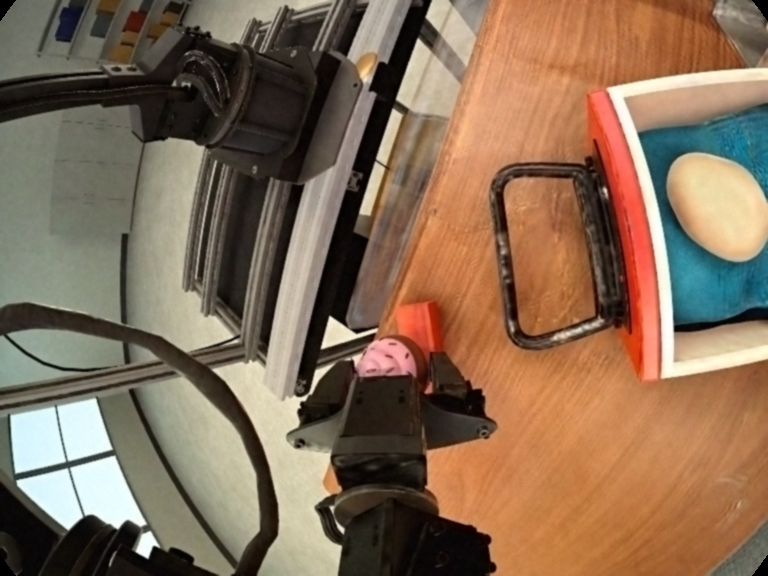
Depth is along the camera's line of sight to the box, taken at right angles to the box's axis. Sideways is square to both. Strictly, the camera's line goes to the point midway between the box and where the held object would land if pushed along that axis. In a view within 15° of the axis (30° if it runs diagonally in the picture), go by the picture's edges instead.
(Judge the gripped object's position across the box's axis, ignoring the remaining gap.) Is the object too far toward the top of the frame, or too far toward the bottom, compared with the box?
Too far toward the bottom

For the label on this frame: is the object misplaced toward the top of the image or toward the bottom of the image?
Bottom

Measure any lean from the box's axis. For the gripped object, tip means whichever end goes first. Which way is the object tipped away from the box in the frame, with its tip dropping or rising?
dropping

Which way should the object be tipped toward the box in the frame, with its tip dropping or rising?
rising
